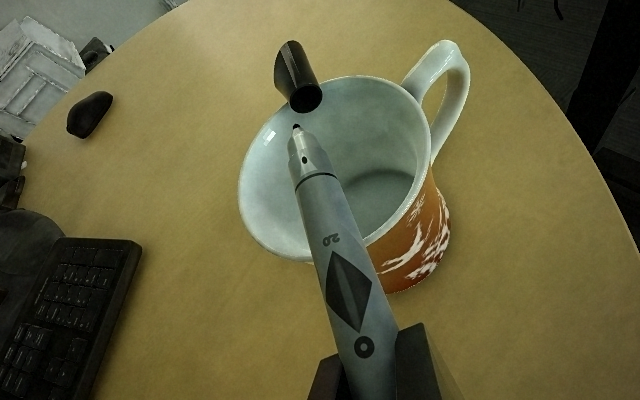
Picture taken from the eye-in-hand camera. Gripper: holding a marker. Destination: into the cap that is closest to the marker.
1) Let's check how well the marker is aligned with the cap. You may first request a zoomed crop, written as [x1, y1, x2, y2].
[210, 60, 340, 190]
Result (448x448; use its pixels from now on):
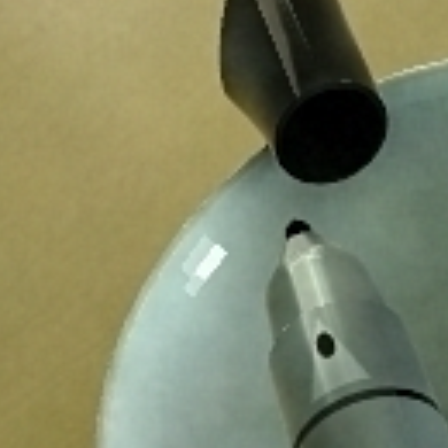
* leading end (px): (292, 216)
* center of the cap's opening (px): (332, 135)
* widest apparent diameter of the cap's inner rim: 105 px
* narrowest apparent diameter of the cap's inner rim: 83 px
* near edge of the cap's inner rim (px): (316, 93)
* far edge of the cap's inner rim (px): (346, 173)
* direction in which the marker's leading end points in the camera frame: [-0.25, -0.76, 0.60]
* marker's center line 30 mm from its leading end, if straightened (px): (366, 408)
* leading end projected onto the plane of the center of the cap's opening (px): (253, 114)
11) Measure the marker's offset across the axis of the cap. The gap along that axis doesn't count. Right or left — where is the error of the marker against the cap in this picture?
Left
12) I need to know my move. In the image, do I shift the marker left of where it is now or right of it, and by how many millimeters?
Right of it, 8 mm
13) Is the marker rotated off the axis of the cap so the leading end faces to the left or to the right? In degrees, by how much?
right, 1 degree
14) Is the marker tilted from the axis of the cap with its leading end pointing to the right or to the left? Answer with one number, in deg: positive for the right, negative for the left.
+1
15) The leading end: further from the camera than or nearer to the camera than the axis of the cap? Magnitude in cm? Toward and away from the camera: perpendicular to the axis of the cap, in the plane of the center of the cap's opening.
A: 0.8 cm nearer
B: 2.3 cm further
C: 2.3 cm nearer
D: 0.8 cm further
A
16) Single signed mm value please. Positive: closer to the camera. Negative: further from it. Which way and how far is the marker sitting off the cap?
8
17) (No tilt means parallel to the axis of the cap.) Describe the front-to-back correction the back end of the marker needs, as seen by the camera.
Leaning away from the camera
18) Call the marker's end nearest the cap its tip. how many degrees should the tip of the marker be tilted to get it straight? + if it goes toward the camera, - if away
+5°
